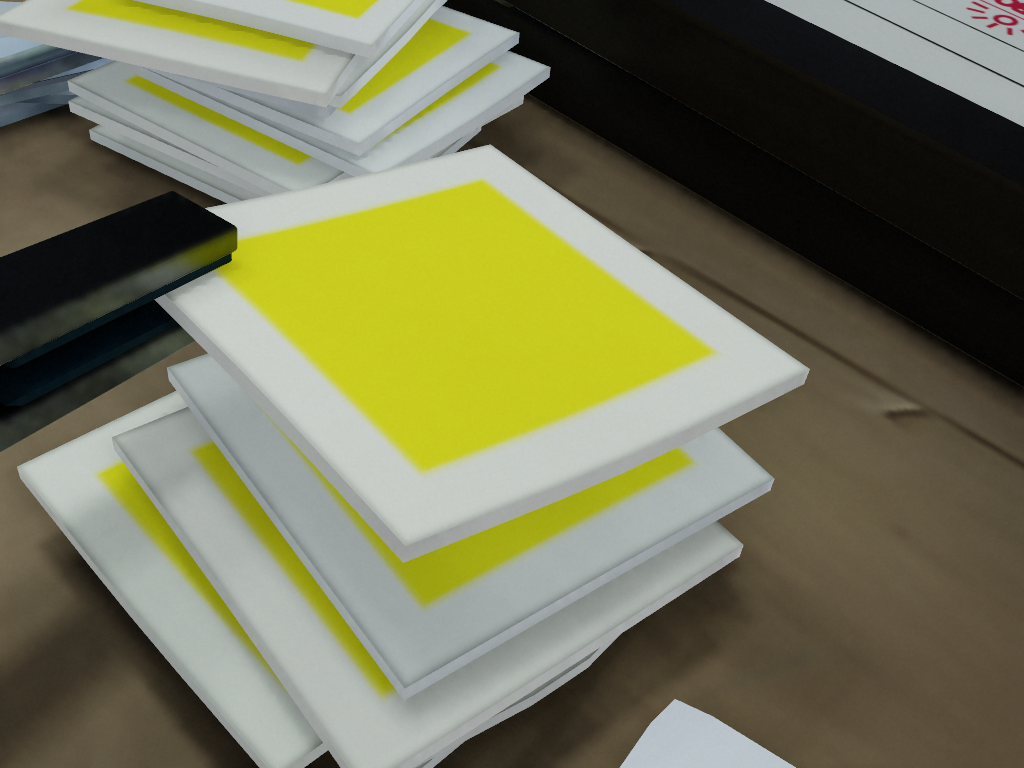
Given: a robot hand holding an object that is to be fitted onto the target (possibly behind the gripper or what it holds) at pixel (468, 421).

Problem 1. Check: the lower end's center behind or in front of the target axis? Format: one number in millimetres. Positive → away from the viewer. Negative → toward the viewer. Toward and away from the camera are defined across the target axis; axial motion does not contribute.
-1.7

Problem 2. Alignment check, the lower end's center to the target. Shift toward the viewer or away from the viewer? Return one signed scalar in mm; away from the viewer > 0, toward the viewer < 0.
1.7

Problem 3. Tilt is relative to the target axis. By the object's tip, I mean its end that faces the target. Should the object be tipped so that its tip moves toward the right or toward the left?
Its tip should move toward the right.

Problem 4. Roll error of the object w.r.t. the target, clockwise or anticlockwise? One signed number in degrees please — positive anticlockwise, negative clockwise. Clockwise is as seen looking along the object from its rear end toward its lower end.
3

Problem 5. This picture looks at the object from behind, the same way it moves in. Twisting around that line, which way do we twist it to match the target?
Clockwise.

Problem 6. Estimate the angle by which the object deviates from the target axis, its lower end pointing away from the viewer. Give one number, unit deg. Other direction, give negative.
-4

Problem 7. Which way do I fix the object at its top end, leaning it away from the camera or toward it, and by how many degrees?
Toward the camera, 4°

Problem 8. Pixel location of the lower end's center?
(450, 314)

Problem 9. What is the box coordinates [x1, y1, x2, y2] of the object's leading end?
[101, 151, 803, 586]

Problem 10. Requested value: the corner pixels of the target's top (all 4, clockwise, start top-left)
(165, 367), (511, 244), (781, 477), (403, 690)

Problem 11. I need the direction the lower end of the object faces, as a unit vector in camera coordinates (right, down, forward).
[-0.15, 0.77, 0.62]

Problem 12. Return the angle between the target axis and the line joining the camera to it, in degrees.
46°

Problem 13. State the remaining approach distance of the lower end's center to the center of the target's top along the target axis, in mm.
32.6 mm

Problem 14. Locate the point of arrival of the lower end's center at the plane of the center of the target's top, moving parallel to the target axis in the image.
(442, 424)

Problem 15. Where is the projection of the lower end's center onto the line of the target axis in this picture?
(479, 312)

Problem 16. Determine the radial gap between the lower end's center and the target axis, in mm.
6.2 mm
